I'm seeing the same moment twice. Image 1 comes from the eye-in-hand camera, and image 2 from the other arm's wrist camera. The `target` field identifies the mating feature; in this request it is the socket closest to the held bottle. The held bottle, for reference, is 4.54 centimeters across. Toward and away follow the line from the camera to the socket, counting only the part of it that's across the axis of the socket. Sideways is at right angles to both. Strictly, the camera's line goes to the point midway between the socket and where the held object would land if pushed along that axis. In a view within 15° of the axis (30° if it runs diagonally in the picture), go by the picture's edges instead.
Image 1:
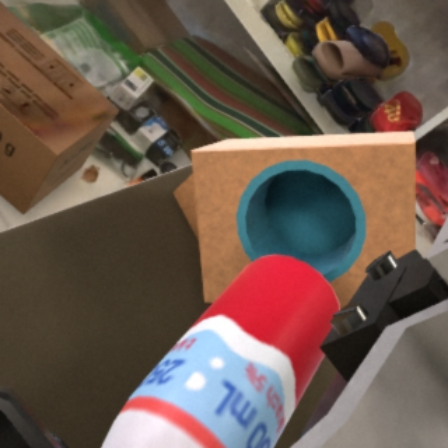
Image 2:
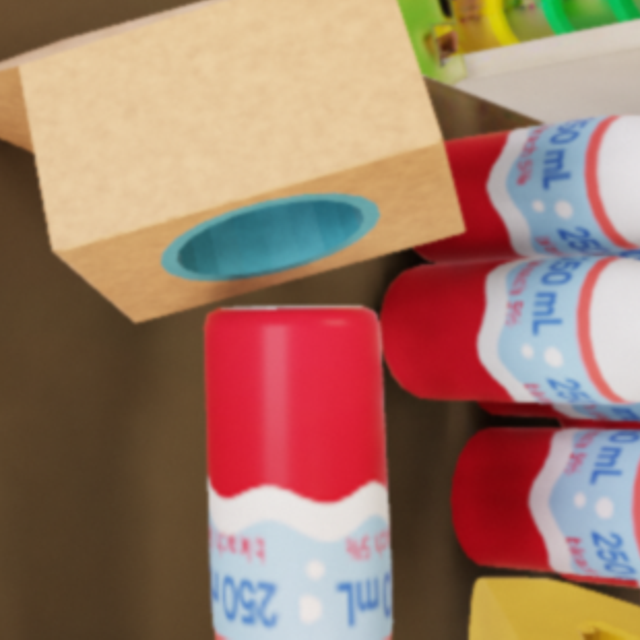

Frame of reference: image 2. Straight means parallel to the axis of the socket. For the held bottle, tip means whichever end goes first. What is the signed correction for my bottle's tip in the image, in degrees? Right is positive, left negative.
-13°
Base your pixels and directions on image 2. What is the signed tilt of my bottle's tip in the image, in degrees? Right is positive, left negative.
13°
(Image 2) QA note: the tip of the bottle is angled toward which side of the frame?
Right
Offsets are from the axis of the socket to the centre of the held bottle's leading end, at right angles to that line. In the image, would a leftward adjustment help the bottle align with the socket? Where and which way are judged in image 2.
Yes
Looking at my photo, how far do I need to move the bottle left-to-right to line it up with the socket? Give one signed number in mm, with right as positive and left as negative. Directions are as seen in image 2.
-1 mm
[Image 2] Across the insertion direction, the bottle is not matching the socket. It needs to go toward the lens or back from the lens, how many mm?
Toward the lens, 29 mm.
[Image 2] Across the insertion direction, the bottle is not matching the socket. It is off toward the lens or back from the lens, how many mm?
Back from the lens, 29 mm.
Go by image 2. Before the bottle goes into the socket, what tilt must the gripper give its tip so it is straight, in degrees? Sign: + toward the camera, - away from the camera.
-17°
